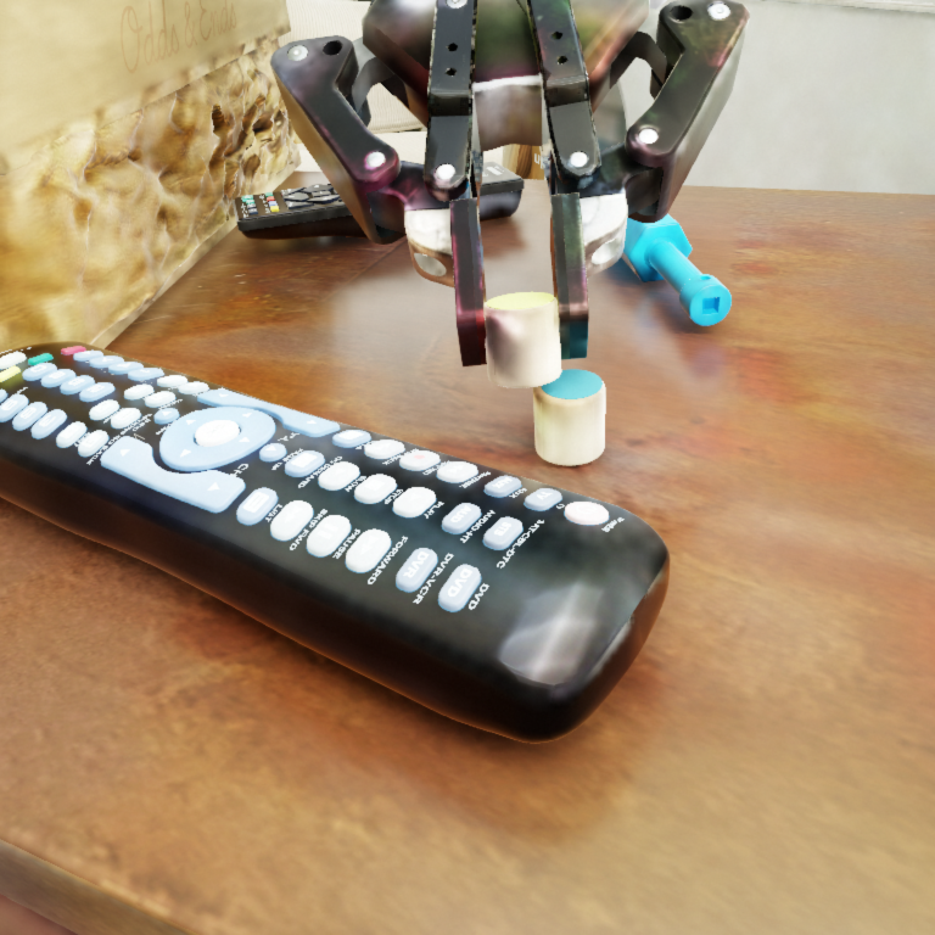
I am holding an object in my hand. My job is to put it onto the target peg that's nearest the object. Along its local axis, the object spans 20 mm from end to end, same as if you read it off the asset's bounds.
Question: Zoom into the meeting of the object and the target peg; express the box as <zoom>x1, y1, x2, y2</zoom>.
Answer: <zoom>370, 170, 670, 470</zoom>
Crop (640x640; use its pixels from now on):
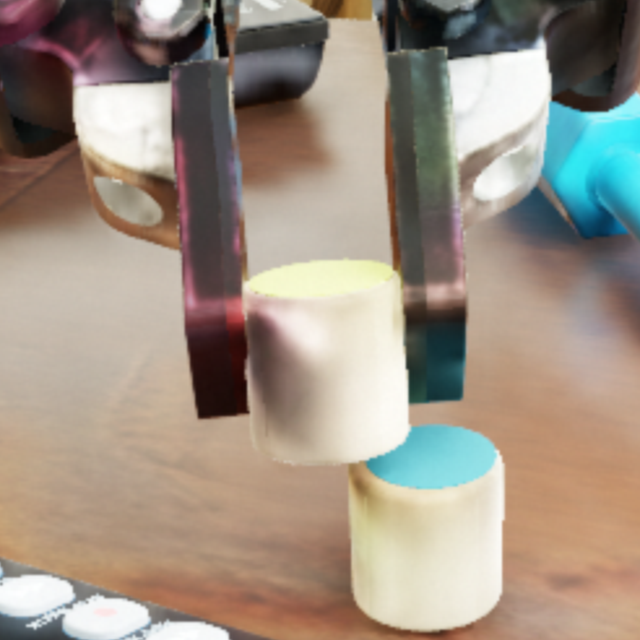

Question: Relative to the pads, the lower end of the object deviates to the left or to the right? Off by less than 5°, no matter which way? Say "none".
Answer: none

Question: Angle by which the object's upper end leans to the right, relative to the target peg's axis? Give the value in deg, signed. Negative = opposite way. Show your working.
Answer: Lower end at (330, 440)
10 mm back along its center line: (325, 358)
If it were straight, that would be at (326, 362)
The difference has a component of 1.8 px to the left
At about 8.71 px/mm, that's 1.8 / 8.71 = 0.2 mm
Its upper end leans asin(0.2 / 10) = 1° that way, so its lower end points to the right
=> -1

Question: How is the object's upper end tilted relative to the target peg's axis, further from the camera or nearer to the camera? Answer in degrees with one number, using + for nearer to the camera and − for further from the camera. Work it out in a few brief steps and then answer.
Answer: If it were straight, the object would be seen about 63° from end-on
It's seen about 71° from end-on
Its upper end leans 71 - 63 = 8° further from the camera, so its lower end points nearer to the camera
=> -8
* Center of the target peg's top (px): (424, 458)
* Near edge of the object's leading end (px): (329, 467)
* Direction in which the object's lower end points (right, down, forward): [0.09, 0.90, 0.42]
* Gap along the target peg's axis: 2.5 mm
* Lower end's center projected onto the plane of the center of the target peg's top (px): (331, 459)
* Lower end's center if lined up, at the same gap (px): (424, 439)
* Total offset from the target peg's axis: 11.0 mm
